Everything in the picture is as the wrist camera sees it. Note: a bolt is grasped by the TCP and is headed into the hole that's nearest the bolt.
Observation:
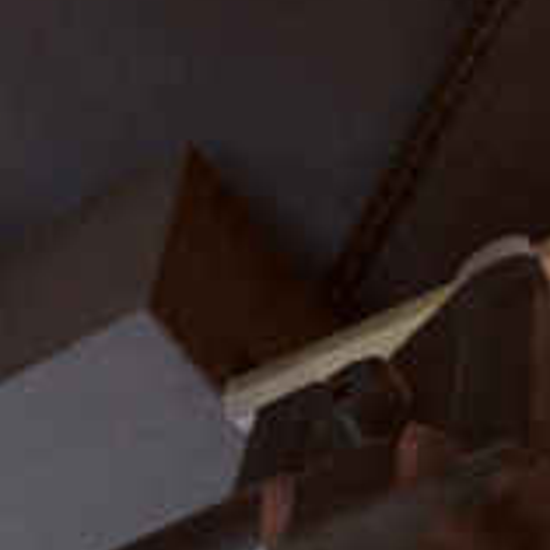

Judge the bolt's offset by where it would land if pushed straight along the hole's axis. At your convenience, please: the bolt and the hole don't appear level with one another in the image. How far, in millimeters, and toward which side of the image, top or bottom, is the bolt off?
Toward the bottom, 2 mm

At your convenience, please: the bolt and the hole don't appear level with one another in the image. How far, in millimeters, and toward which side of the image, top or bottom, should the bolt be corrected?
Toward the top, 2 mm

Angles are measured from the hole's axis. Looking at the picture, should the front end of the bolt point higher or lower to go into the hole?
lower

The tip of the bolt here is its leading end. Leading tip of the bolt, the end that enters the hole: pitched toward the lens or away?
Away

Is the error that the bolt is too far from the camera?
No

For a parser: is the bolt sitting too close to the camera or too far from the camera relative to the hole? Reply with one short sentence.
It is too close to the camera.

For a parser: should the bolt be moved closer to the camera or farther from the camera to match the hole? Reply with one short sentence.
It should be moved farther from the camera.
